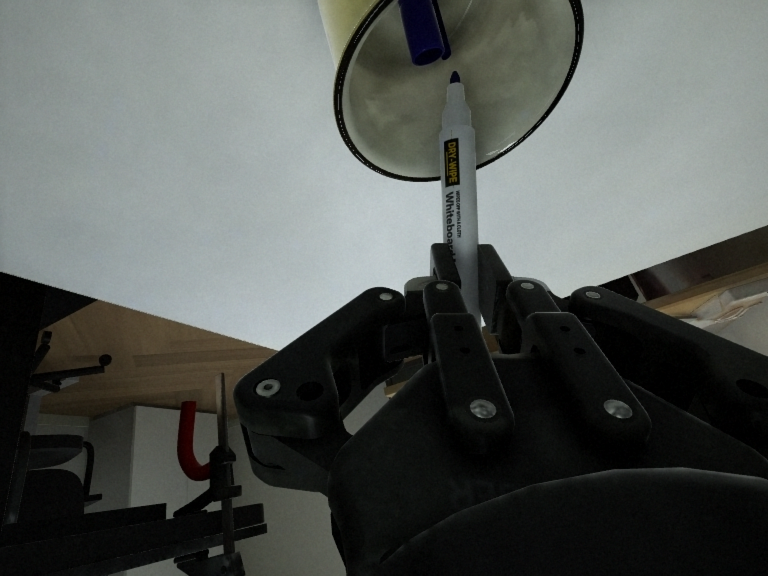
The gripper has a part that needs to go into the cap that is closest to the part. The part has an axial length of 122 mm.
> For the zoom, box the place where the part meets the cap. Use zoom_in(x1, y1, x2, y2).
zoom_in(380, 0, 540, 160)
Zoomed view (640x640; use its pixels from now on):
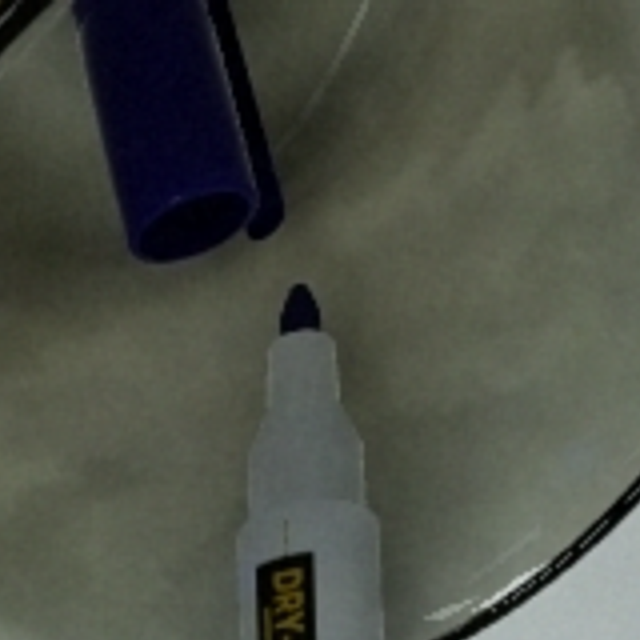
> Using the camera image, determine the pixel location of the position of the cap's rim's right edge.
(249, 203)
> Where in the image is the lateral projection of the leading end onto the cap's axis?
(223, 340)
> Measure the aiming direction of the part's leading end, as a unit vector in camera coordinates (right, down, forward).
[-0.02, -1.00, 0.09]
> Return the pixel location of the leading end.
(299, 284)
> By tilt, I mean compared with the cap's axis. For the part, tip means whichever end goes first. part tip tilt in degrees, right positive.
11
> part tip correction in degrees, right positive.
-11
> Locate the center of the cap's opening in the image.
(193, 226)
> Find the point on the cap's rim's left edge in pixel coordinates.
(139, 248)
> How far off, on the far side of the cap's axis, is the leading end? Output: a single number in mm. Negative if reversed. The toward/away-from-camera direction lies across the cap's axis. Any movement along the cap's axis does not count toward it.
-7
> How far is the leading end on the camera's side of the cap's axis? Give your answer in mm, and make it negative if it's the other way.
7
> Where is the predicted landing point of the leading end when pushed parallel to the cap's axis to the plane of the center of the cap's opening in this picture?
(268, 165)
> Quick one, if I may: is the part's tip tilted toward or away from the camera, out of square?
Away
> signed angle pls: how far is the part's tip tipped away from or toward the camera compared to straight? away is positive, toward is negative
+12°
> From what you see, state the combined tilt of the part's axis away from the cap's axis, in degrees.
16°
